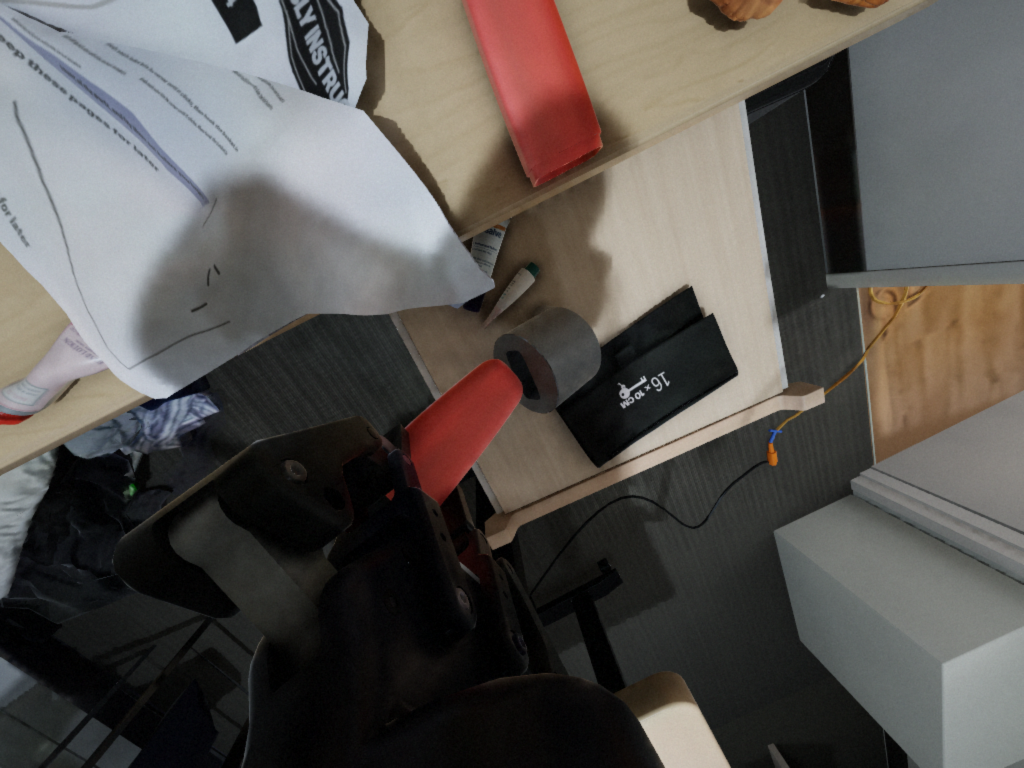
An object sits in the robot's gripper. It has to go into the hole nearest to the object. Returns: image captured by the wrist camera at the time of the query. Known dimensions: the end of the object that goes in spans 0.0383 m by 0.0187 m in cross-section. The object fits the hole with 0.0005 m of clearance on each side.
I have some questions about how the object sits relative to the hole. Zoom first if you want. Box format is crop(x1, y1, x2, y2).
crop(310, 260, 610, 560)
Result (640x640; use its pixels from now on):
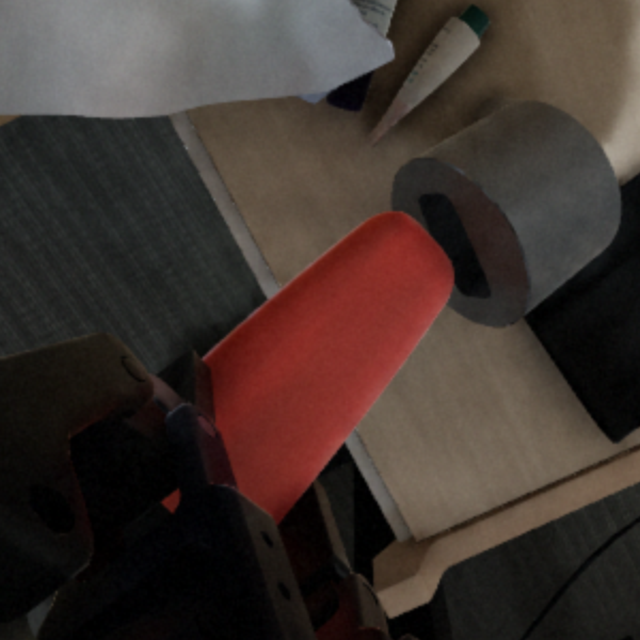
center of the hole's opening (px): (454, 247)
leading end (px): (424, 238)
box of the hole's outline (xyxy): [413, 191, 495, 299]
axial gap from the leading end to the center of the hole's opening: 8 mm
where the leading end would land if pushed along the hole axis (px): (441, 227)
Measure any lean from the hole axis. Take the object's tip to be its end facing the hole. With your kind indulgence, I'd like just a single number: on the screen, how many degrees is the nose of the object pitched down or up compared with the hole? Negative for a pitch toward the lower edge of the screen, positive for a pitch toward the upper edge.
+12°
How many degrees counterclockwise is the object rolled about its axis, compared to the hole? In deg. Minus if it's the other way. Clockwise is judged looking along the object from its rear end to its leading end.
+14
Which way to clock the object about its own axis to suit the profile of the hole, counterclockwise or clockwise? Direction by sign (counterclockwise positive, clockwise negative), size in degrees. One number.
-14
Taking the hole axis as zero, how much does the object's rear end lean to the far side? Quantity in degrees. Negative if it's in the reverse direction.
-1
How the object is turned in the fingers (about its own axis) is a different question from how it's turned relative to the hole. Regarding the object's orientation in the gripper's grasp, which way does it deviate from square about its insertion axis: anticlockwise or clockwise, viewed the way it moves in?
Anticlockwise
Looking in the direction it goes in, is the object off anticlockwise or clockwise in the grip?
anticlockwise
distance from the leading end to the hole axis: 8 mm
